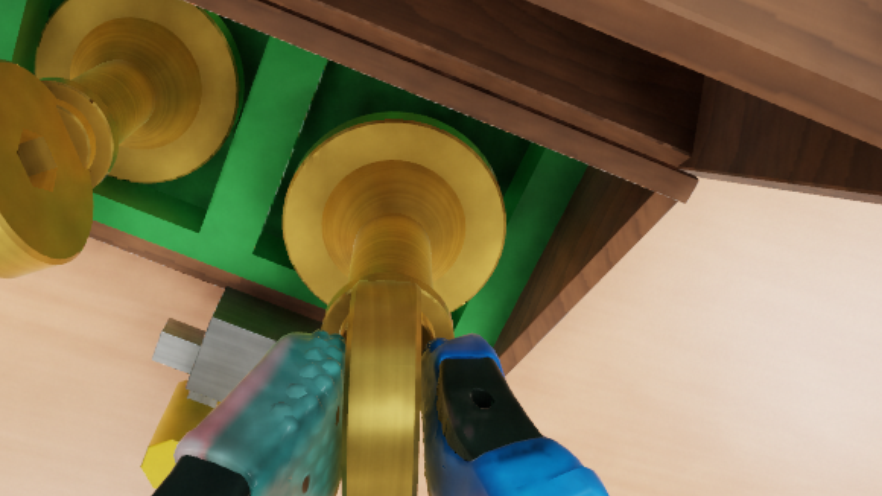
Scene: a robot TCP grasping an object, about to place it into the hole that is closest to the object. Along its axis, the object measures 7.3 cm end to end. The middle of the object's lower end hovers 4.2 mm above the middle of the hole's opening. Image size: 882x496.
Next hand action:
Shift the object 2 mm closer to the camera. Then slide it straight in.
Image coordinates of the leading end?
(393, 216)
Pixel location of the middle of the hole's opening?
(395, 199)
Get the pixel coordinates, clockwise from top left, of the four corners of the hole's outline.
(329, 49), (551, 139), (454, 333), (250, 254)
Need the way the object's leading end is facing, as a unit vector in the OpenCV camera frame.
[0.07, -0.34, 0.94]
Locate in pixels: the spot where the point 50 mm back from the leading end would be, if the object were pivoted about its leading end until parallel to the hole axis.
(386, 354)
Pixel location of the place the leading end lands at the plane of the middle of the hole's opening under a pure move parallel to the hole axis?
(394, 208)
